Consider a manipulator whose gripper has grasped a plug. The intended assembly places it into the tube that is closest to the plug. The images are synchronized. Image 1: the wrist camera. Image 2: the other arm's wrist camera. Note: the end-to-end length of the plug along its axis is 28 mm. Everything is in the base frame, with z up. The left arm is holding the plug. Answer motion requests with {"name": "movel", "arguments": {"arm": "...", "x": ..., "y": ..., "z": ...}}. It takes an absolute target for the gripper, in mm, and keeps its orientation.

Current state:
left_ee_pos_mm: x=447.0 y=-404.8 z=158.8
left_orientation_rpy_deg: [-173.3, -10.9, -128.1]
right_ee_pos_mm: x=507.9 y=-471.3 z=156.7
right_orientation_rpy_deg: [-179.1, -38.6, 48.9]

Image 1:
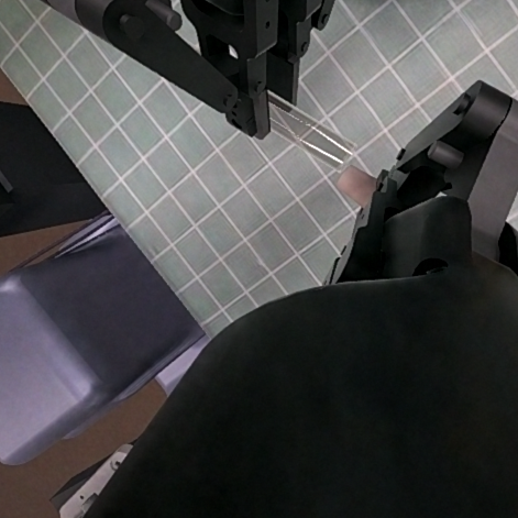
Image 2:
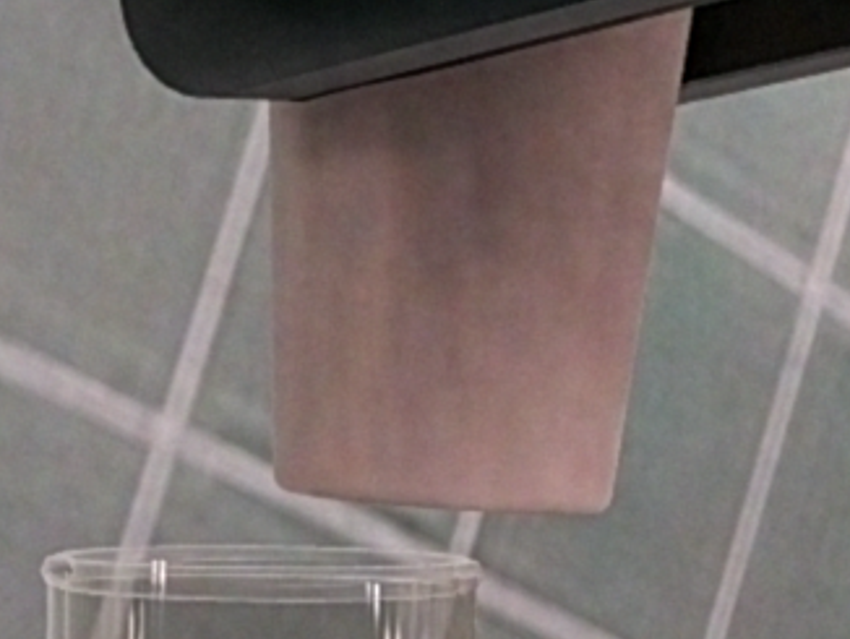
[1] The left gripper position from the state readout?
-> x=447.0 y=-404.8 z=158.8
